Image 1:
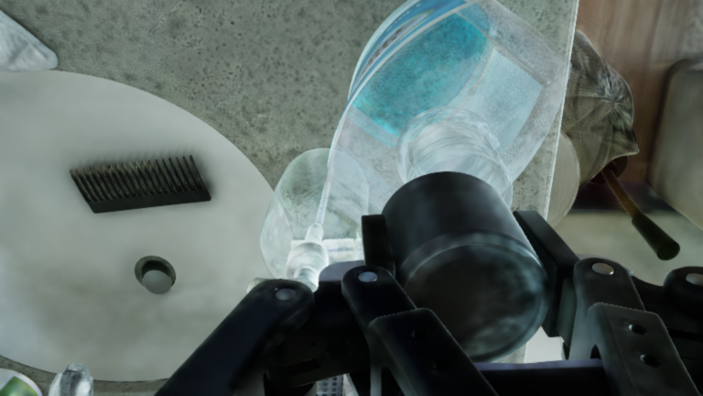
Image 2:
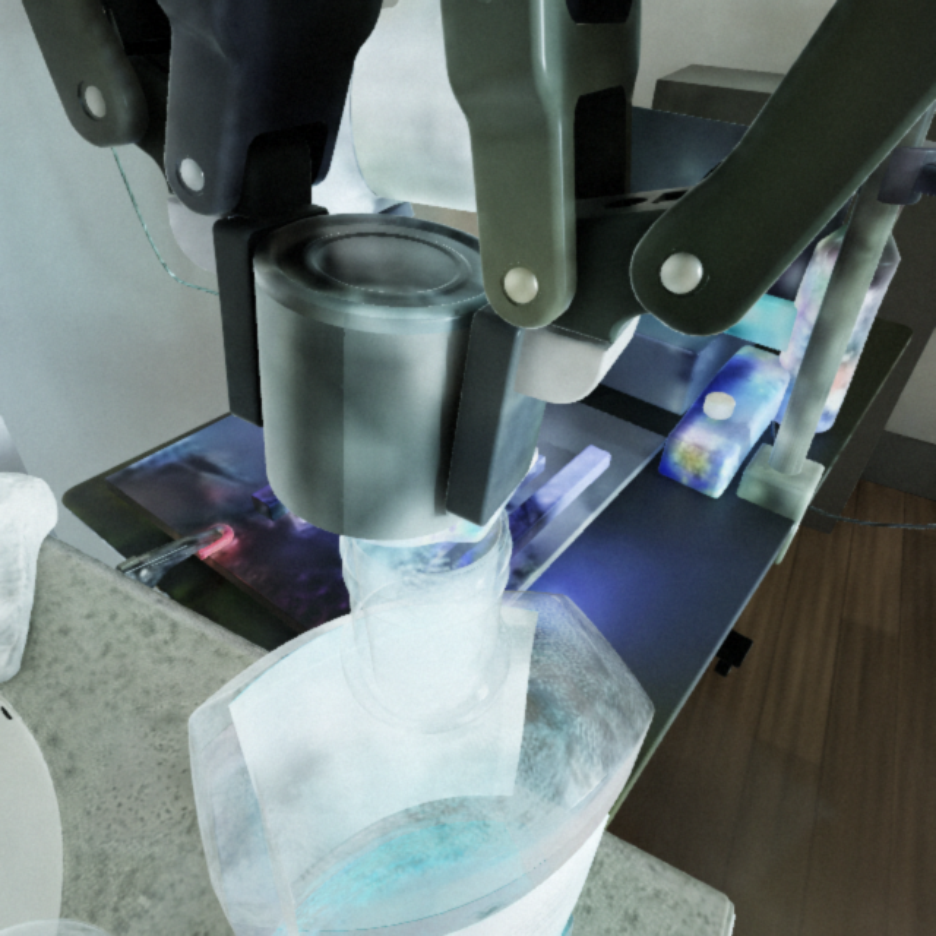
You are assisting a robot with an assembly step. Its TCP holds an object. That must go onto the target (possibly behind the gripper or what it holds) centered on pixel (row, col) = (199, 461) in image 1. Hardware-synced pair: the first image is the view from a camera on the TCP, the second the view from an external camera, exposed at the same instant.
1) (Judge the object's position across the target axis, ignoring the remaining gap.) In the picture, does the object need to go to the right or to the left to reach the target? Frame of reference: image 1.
It needs to go to the right.
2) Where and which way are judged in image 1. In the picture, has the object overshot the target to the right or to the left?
It has overshot to the left.
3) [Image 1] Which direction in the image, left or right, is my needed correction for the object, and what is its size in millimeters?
Right, 8.4 mm
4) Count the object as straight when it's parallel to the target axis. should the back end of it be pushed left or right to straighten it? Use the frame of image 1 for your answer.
left
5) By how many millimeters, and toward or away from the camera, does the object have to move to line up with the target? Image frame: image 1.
2.5 mm toward the camera.
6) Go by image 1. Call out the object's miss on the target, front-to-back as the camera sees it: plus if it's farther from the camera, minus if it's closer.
+2.5 mm
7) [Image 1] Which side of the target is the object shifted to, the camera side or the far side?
The far side, 2.5 mm.
